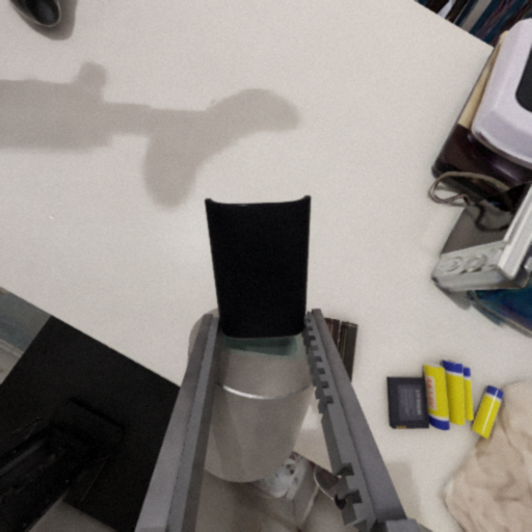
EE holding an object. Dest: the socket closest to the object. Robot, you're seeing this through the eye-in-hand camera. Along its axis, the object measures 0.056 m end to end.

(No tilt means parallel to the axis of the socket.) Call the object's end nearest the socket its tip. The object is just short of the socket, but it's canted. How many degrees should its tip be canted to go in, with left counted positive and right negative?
+12.1°

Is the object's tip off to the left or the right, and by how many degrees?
The right, 12.1°

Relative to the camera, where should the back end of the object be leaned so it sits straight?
Away from the camera

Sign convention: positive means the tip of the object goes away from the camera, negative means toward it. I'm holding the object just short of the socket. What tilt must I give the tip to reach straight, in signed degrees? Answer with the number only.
-2.4

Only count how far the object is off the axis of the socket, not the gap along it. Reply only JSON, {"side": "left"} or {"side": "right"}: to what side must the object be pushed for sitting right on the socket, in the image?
{"side": "left"}

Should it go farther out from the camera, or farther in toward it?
Farther out from the camera, 8.4 mm.

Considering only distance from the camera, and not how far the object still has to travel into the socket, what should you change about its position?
Move it farther from the camera
